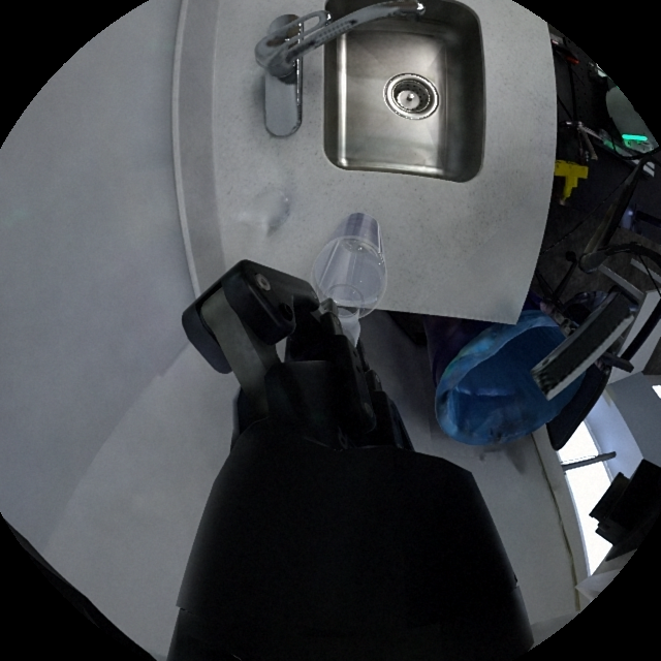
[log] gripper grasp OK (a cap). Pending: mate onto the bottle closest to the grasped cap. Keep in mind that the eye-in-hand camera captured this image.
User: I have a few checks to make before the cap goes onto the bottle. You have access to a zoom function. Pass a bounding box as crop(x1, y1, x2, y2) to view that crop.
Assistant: crop(290, 280, 400, 390)
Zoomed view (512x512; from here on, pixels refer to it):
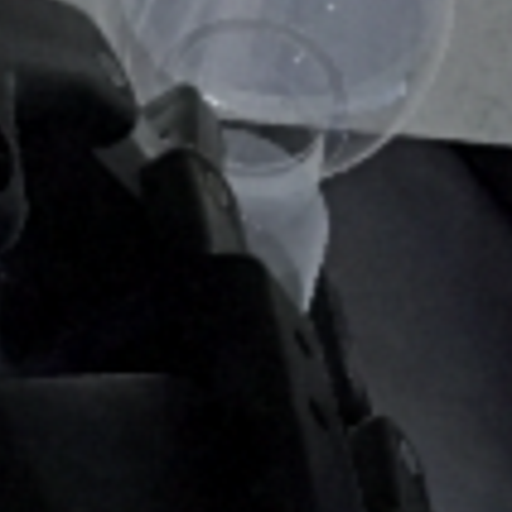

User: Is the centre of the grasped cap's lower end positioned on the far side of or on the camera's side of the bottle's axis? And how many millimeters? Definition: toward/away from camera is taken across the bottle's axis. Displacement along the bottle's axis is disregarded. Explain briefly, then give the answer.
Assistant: Leading end at (224, 217), bottle at (248, 112)
Gap along the axis ≈ 32.2 mm
Pushed straight on, it lands at (249, 112)
Its miss has a component of 0.2 px away from the camera
Scale that way ≈ 5.32 px/mm
Offset = 0.2 / 5.32 = 0.0 mm
Final answer: 0.0 mm

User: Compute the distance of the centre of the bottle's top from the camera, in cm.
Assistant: 19.9 cm

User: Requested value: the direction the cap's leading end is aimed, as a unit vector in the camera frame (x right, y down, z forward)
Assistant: [0.26, -0.56, 0.79]

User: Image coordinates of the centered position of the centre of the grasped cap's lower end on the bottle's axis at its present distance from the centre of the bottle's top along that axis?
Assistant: (223, 216)

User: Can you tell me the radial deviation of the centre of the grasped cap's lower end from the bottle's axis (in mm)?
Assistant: 0.2

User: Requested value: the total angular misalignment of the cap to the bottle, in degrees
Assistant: 7
